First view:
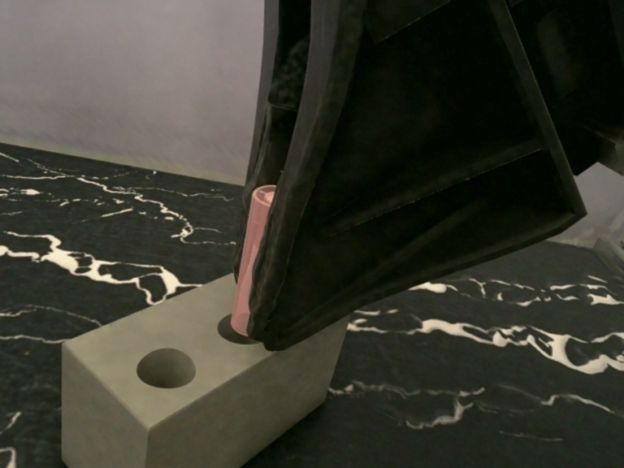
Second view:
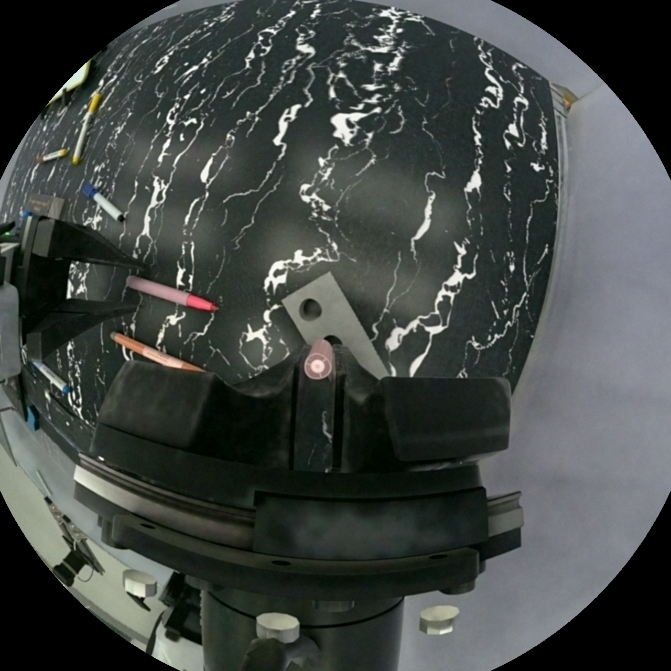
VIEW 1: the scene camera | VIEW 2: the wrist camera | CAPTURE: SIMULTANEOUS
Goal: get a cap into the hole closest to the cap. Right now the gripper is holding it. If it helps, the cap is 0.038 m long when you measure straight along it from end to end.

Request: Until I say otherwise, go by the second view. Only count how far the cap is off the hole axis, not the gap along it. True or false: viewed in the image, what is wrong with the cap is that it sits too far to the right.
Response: False
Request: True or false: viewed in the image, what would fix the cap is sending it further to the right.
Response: True
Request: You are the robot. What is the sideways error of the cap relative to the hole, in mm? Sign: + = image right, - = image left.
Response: -5.7 mm
